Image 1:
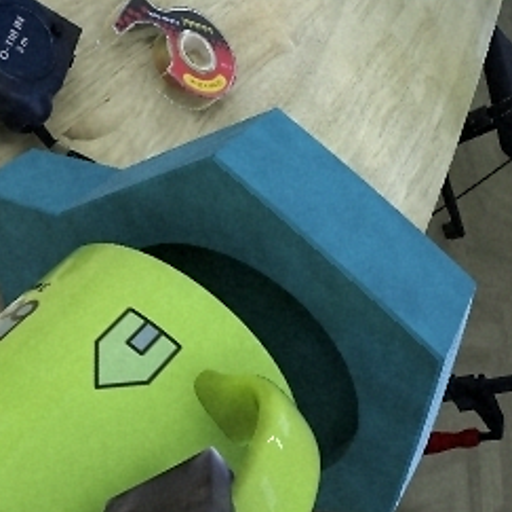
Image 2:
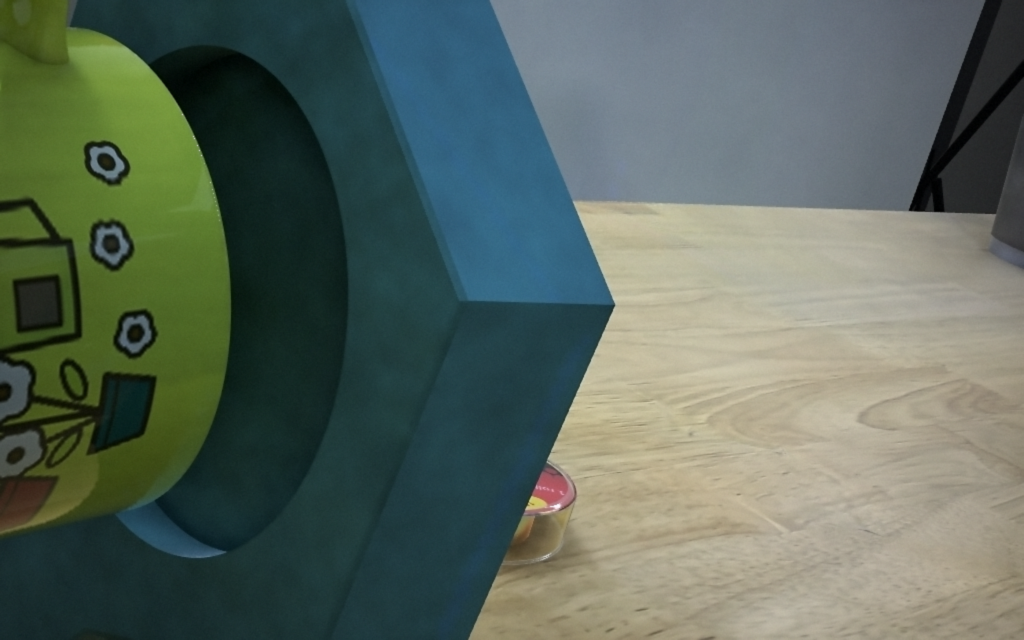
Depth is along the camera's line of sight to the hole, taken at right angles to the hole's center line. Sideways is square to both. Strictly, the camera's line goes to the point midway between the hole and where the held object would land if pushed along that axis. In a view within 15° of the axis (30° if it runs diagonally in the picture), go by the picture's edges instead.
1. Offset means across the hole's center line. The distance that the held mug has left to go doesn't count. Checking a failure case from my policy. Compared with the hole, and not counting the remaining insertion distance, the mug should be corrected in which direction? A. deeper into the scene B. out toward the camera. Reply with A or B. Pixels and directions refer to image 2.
B
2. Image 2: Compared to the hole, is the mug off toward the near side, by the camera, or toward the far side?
Toward the far side, 12.4 mm.
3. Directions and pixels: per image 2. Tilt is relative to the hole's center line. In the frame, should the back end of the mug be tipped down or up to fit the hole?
up
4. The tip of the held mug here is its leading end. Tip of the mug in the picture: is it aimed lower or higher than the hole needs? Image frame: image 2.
higher
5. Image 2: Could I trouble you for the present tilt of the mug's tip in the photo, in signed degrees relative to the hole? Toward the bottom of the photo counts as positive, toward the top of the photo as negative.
-8°
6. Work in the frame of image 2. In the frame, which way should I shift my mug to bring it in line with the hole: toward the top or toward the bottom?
bottom
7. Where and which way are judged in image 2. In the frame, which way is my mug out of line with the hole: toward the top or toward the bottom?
top
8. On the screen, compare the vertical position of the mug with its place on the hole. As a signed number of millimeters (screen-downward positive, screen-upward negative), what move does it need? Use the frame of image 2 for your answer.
+4.7 mm
